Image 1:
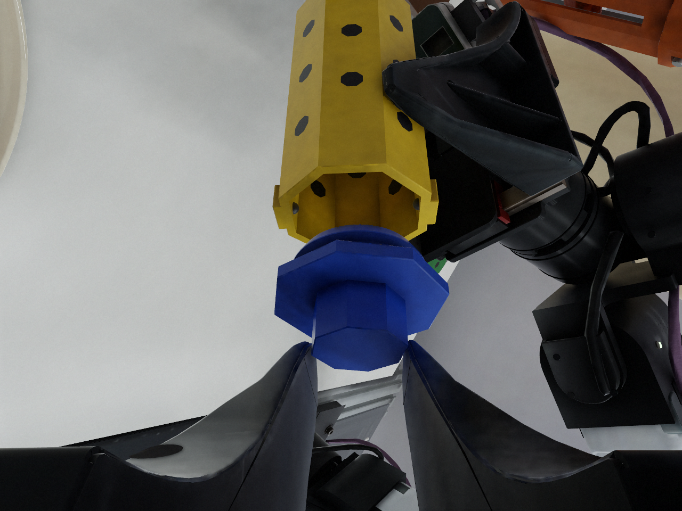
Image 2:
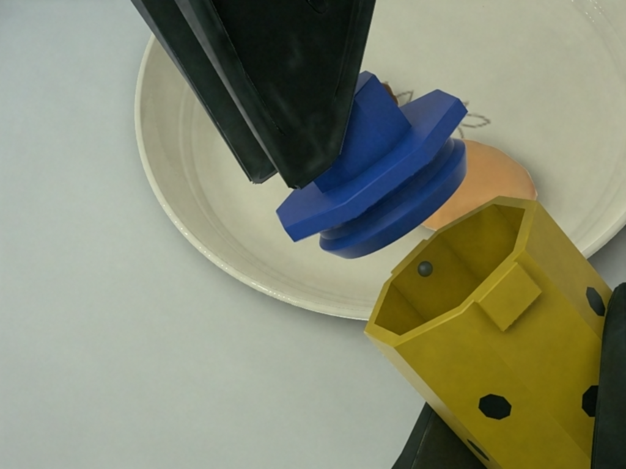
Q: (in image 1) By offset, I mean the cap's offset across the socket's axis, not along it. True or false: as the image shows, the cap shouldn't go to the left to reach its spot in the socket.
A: False

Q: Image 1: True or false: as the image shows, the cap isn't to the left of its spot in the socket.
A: True

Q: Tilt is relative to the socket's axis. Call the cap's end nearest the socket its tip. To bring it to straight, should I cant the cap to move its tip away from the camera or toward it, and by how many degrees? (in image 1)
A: Tip toward the camera, 5°

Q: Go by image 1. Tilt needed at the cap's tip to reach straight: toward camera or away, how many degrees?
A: Toward, 5°

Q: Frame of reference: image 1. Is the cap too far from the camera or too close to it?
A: Too close to the camera, by 0.7 mm.
